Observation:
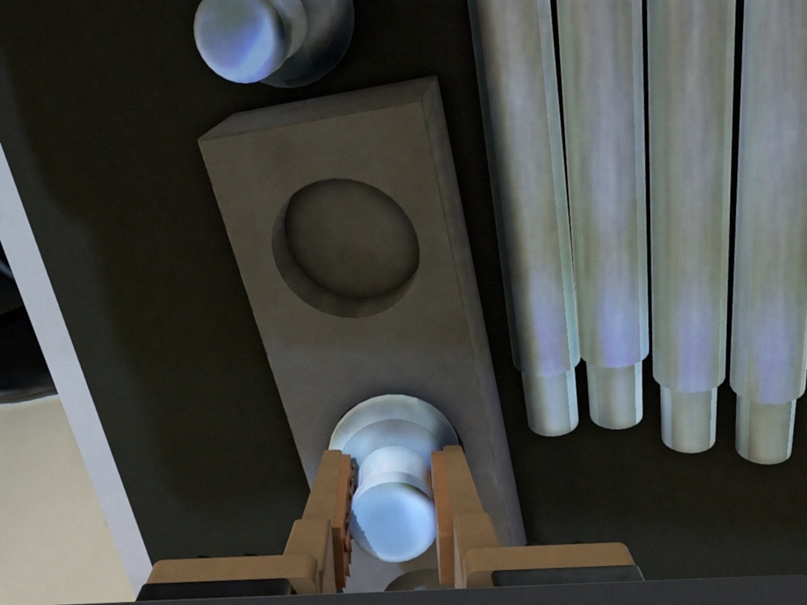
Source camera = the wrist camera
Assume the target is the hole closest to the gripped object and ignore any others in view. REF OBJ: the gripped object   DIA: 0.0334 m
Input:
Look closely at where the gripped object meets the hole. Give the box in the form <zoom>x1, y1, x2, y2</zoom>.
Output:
<zoom>260, 285, 580, 605</zoom>
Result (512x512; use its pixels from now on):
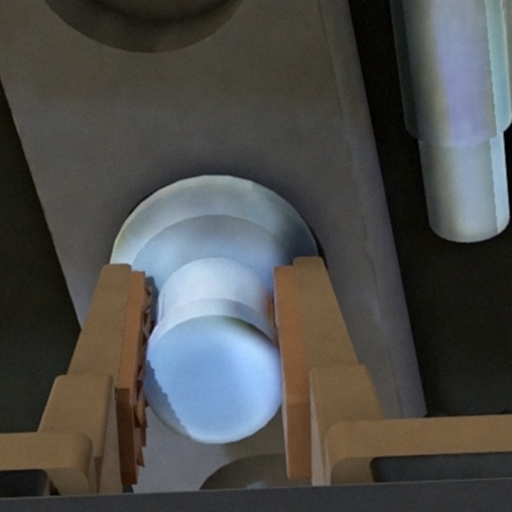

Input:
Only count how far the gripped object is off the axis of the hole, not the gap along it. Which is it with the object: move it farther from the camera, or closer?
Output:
Move it farther from the camera, 4.8 mm.

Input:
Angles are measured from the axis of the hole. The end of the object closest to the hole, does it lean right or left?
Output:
It leans left.

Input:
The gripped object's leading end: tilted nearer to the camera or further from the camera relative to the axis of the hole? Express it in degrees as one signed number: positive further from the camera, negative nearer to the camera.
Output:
14

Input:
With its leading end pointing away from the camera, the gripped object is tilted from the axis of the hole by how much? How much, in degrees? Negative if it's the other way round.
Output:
14
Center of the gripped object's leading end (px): [215, 274]
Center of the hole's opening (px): [220, 268]
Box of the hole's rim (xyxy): [115, 177, 328, 354]
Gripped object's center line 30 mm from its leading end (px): [214, 368]
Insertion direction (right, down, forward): [0.16, -0.45, 0.88]
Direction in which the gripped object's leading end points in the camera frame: [-0.01, -0.25, 0.97]
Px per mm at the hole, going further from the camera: 4.8
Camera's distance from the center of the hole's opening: 22.0 cm
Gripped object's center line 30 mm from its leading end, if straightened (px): [178, 405]
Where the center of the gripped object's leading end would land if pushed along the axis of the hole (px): [223, 245]
